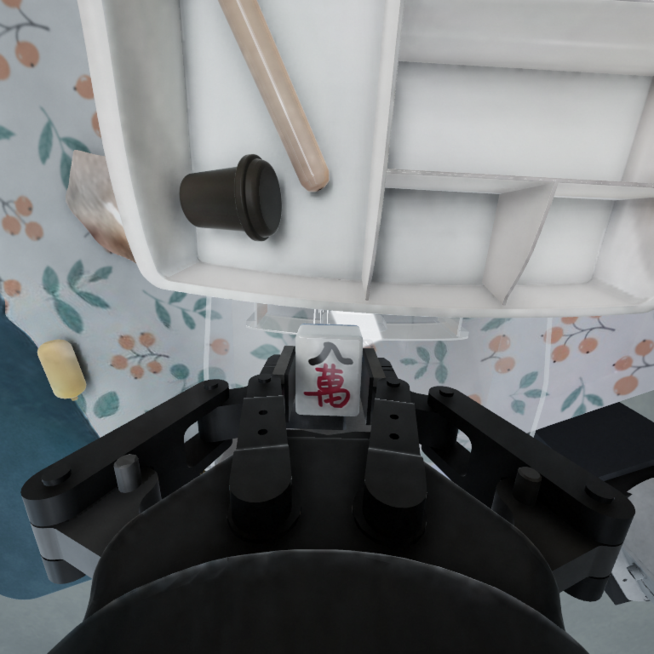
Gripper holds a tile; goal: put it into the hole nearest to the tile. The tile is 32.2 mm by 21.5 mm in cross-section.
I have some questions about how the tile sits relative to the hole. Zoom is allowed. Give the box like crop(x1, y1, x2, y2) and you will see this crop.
crop(240, 310, 400, 470)
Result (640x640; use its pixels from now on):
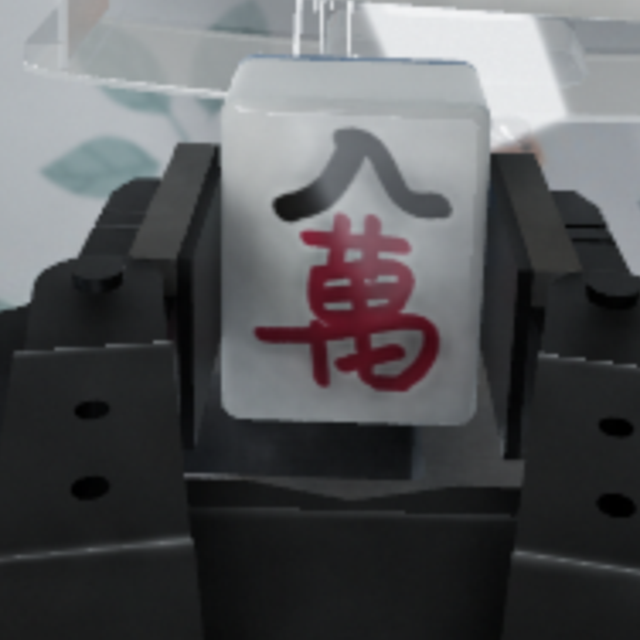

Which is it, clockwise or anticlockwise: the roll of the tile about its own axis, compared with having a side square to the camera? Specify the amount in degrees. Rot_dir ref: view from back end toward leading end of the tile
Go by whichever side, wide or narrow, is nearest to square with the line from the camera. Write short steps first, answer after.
Across its leading end, its midline runs from (231, 379) to (467, 387)
Square to the camera, that would run from (231, 380) to (467, 386)
So it's rolled about 0°
Answer: 0°

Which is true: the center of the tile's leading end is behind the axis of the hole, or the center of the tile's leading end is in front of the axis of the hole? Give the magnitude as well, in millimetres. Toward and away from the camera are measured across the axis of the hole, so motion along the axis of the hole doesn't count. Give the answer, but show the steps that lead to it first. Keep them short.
Leading end at (349, 383), hole at (294, 422)
Gap along the axis ≈ 7.6 mm
Pushed straight in, it lands at (347, 432)
Its miss has a component of 8.2 px toward the viewer
Scale that way ≈ 4.21 px/mm
Offset = 8.2 / 4.21 = 1.9 mm
Answer: in front, 1.9 mm

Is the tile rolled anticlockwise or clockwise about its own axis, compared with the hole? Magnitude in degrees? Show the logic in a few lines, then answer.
Across its leading end, its midline runs from (231, 379) to (467, 387)
Matched to the hole, that would run from (231, 380) to (467, 386)
So it's rolled about 1° clockwise
Answer: clockwise, 1°

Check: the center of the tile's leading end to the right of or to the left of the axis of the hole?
right

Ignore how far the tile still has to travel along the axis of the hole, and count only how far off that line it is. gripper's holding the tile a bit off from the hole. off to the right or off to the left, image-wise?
to the right

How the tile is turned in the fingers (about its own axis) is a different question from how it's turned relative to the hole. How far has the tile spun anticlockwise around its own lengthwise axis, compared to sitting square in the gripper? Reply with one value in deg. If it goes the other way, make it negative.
0

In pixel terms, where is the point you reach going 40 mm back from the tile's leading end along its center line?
(357, 99)

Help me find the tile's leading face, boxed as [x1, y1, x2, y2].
[222, 341, 473, 431]

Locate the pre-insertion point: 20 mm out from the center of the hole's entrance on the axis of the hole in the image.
(297, 292)

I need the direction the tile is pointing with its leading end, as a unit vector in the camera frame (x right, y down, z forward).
[-0.02, 0.96, 0.27]
